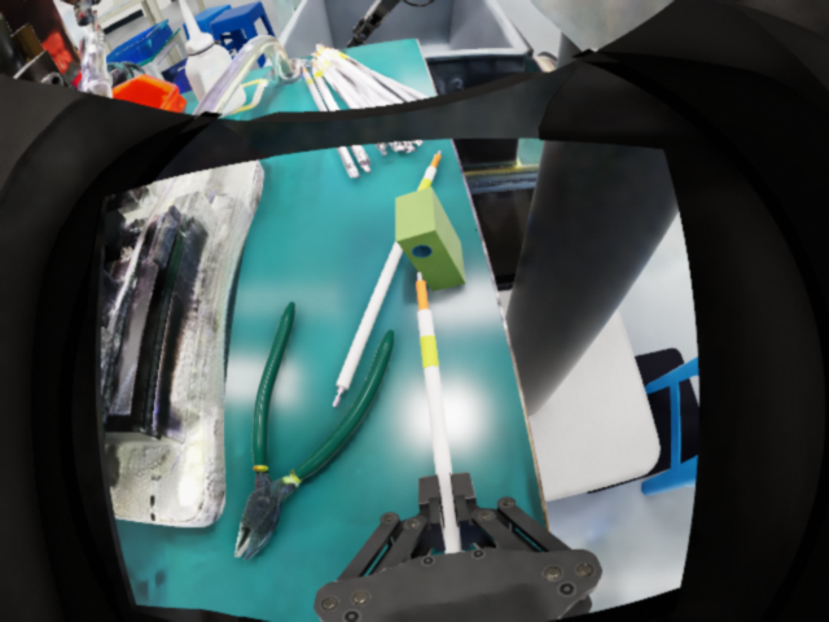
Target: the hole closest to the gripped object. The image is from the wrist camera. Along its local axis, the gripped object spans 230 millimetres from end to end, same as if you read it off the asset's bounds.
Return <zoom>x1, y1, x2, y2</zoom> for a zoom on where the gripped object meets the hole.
<zoom>360, 220, 490, 350</zoom>
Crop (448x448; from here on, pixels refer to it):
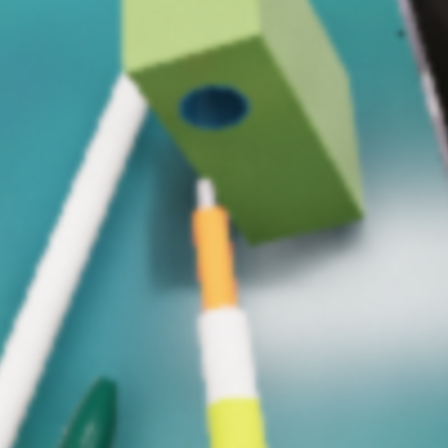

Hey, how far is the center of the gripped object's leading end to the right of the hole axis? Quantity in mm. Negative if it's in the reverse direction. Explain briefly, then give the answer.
Leading end at (204, 183), hole at (214, 107)
Gap along the axis ≈ 11.4 mm
Pushed straight in, it lands at (202, 127)
Its miss has a component of 12.7 px to the left
Scale that way ≈ 6.04 px/mm
Offset = 12.7 / 6.04 = 2.1 mm
Answer: -2.1

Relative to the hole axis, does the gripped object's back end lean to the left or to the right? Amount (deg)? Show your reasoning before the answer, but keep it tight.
Leading end at (204, 183)
30 mm back along its center line: (225, 346)
If it were straight, that would be at (212, 346)
The difference has a component of 13.3 px to the right
At about 6.6 px/mm, that's 13.3 / 6.6 = 2.0 mm
Its back end leans asin(2.0 / 30) = 4° that way, so its leading end points to the left
Answer: right, 4°

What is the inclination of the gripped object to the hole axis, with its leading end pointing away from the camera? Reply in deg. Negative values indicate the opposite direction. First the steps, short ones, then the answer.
If it were straight, the gripped object would be seen about 56° from end-on
It's seen about 56° from end-on
Its back end leans 56 - 56 = 0°
Answer: 0

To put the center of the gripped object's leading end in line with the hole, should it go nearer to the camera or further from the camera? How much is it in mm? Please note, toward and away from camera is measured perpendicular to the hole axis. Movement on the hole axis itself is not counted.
nearer, 5.1 mm

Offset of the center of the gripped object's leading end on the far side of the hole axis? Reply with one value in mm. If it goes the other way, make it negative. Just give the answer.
5.1
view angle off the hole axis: 52°
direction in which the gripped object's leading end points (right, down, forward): [-0.10, -0.87, 0.48]
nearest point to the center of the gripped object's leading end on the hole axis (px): (217, 164)
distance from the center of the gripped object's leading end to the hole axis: 5.5 mm
